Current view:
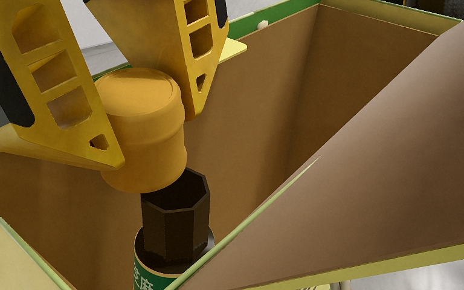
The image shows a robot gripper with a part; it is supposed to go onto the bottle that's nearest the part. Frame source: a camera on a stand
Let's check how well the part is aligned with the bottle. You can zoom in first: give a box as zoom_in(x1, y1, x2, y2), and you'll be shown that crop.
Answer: zoom_in(30, 50, 240, 260)
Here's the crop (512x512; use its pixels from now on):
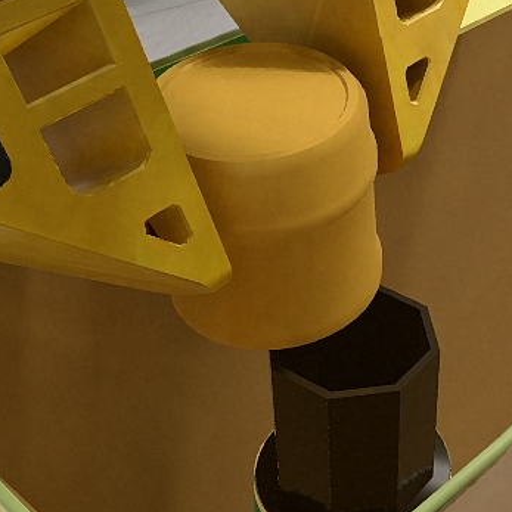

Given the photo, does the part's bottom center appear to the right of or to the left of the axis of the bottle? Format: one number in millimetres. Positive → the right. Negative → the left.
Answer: -12

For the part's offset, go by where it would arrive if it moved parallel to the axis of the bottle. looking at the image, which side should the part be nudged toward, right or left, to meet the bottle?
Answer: right

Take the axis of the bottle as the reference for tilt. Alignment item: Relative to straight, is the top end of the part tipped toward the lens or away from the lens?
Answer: The top end is tipped 4.9° toward the lens.

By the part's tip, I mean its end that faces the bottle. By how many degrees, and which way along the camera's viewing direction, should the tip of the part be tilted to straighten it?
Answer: 4.9° toward the camera

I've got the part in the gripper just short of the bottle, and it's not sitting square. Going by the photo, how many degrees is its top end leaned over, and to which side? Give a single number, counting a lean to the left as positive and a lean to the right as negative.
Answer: 3.1°

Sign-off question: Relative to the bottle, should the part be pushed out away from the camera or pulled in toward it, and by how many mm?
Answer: In toward the camera, 10 mm

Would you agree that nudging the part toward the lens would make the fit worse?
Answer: No
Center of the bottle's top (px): (352, 336)
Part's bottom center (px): (277, 272)
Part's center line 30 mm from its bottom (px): (255, 120)
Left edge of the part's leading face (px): (169, 281)
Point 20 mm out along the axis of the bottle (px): (352, 235)
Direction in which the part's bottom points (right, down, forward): [-0.03, 0.75, 0.66]
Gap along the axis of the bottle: 6 mm
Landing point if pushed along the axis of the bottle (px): (279, 301)
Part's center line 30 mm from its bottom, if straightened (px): (267, 110)
